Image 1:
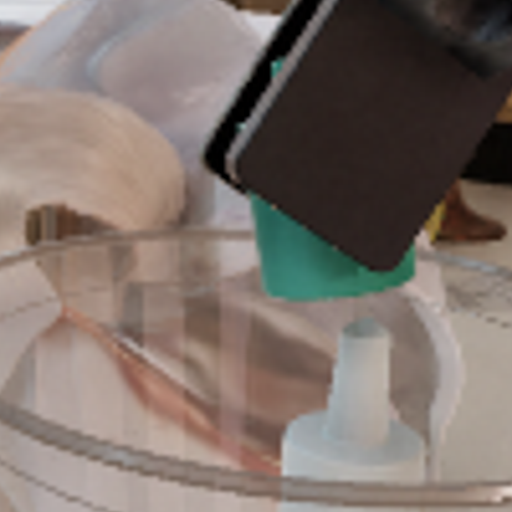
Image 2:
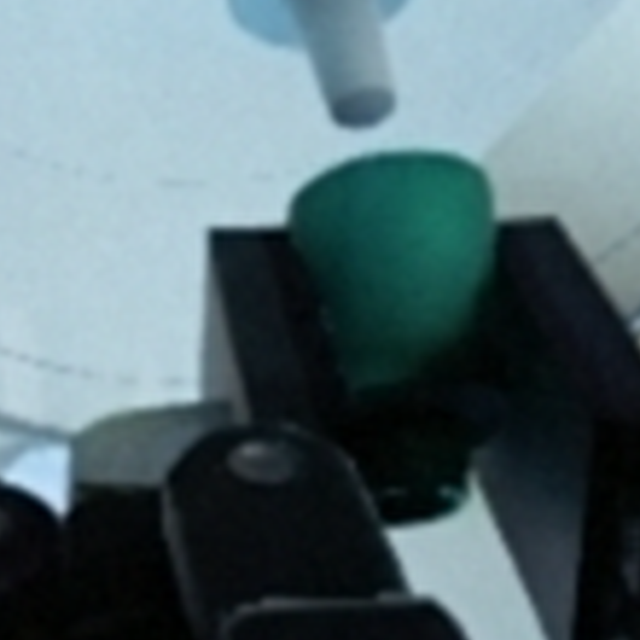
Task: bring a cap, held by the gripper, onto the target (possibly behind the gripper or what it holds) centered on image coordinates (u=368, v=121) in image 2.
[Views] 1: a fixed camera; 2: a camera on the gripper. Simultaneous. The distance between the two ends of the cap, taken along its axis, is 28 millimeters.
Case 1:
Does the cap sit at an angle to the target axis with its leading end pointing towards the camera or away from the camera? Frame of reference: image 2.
Towards
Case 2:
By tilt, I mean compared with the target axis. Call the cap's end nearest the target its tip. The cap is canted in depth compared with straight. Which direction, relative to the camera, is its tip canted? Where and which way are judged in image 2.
Toward the camera
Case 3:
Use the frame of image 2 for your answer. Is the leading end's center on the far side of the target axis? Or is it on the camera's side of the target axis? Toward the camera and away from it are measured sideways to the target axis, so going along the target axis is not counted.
Far side
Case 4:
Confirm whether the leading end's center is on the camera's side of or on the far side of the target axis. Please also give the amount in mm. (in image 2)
Far side, 4.4 mm
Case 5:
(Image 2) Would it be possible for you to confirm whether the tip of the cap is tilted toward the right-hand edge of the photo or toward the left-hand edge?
It is tilted toward the right-hand edge.
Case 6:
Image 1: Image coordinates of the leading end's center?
[339, 287]
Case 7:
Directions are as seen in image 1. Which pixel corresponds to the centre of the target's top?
[367, 320]
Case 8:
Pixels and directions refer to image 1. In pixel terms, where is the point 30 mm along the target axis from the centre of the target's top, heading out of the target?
[395, 75]
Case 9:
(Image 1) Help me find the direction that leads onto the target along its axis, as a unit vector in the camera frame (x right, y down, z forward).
[-0.07, 0.95, 0.30]
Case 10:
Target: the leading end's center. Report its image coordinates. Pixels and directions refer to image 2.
[387, 194]
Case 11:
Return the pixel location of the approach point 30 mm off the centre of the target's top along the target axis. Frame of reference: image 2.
[461, 428]
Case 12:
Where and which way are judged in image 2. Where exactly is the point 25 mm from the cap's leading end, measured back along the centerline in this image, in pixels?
[403, 478]
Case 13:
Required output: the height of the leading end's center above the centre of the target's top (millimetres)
4.6 mm
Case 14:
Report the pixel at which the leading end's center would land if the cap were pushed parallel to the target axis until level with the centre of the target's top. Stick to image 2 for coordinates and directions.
[374, 152]
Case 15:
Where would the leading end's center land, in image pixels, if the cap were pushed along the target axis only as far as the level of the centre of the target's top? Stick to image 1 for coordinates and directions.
[335, 322]
